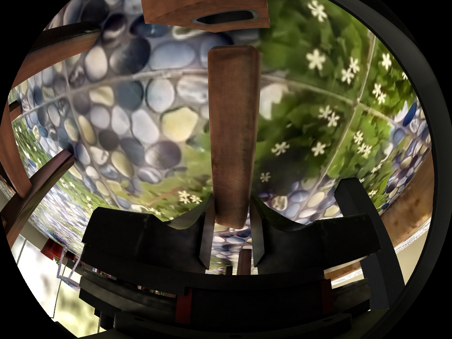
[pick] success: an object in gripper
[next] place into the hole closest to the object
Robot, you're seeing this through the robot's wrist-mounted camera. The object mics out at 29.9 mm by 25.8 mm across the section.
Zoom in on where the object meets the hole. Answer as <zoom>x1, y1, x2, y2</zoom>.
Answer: <zoom>110, 0, 350, 240</zoom>
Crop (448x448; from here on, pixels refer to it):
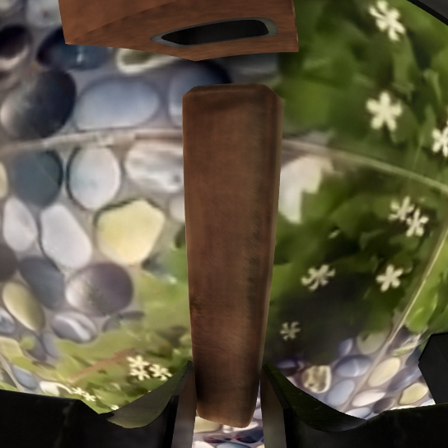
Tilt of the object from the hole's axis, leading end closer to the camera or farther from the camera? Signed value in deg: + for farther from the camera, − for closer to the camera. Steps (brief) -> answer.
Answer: If it were straight, the object would be seen about 88° from end-on
It's seen about 79° from end-on
Its rear end leans 88 - 79 = 9° closer to the camera, so its leading end points farther from the camera
Answer: 9
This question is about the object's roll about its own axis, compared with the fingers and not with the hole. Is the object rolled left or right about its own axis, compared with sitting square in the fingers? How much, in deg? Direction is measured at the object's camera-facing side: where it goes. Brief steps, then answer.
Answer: Across its leading end, its midline runs from [196, 92] to [276, 90]
Square in the fingers, that would run from [193, 90] to [276, 92]
So it's rolled about 17° left
Answer: 17° left
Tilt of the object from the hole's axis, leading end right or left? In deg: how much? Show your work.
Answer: Leading end at [234, 89]
50 mm back along its center line: [232, 230]
If it were straight, that would be at [247, 223]
The difference has a component of 15.9 px left
At about 2.71 px/mm, that's 15.9 / 2.71 = 5.9 mm
Its rear end leans asin(5.9 / 50) = 7° that way, so its leading end points right
Answer: 7° right
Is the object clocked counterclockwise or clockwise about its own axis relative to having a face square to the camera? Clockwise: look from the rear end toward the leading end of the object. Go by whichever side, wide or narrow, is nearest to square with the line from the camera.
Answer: Counterclockwise
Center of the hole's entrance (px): [217, 33]
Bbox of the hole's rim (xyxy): [161, 19, 268, 44]
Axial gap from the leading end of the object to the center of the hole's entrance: 20.6 mm
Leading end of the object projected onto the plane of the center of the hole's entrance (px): [227, 33]
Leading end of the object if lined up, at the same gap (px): [225, 90]
